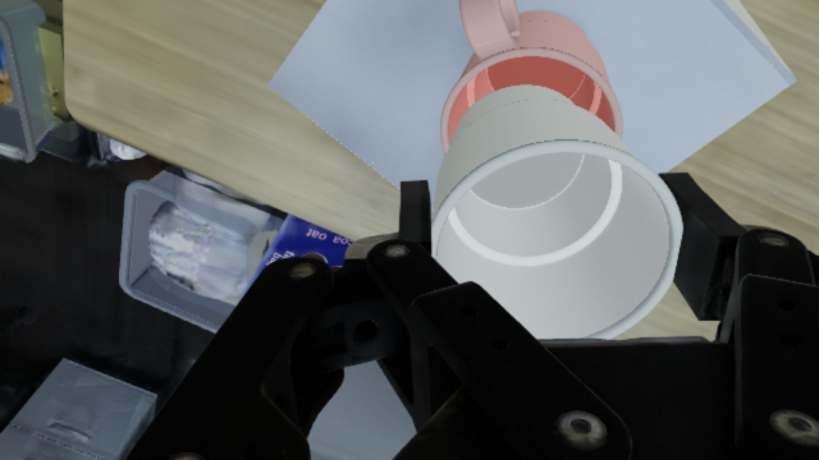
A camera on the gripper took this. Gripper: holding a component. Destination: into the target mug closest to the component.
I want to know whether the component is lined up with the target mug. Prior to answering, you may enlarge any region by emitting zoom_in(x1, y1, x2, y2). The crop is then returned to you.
zoom_in(400, 0, 780, 380)
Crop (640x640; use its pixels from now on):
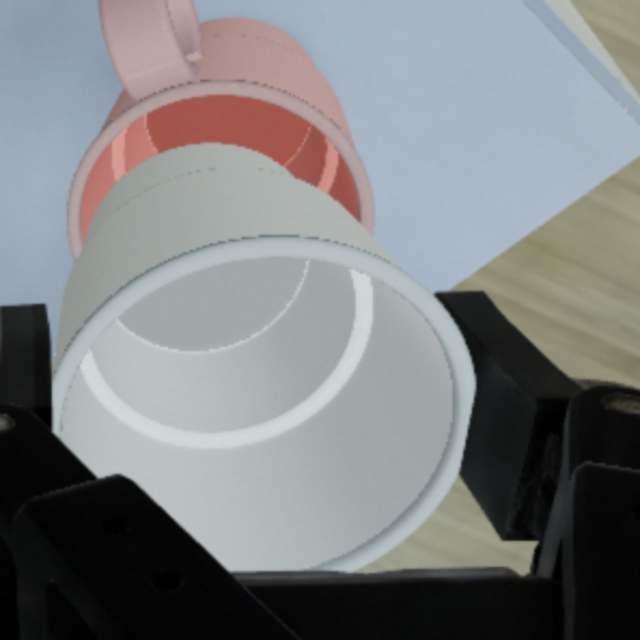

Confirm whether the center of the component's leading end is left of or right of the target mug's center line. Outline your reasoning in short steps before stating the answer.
Leading end at (199, 254), target mug at (215, 230)
Gap along the axis ≈ 9.2 mm
Pushed straight in, it lands at (202, 232)
Its miss has a component of 12.3 px left
Scale that way ≈ 4.9 px/mm
Offset = 12.3 / 4.9 = 2.5 mm
Answer: Left

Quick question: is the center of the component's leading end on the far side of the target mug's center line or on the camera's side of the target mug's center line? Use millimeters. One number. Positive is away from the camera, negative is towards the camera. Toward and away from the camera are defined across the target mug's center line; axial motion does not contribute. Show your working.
Leading end at (199, 254), target mug at (215, 230)
Gap along the axis ≈ 9.2 mm
Pushed straight in, it lands at (202, 232)
Its miss has a component of 3.6 px away from the camera
Scale that way ≈ 4.32 px/mm
Offset = 3.6 / 4.32 = 0.8 mm
Answer: 0.8

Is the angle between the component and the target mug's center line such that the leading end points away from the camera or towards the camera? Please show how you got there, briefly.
Leading end at (199, 254)
50 mm back along its center line: (238, 382)
If it were straight, that would be at (180, 405)
The difference has a component of 25.9 px towards the camera
At about 4.98 px/mm, that's 25.9 / 4.98 = 5.2 mm
Its rear end leans asin(5.2 / 50) = 6° that way, so its leading end points away from the camera
Answer: Away
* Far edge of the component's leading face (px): (190, 356)
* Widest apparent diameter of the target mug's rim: 281 px
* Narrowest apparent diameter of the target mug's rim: 247 px
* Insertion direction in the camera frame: [0.20, -0.59, 0.78]
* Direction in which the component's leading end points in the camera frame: [0.03, -0.52, 0.86]
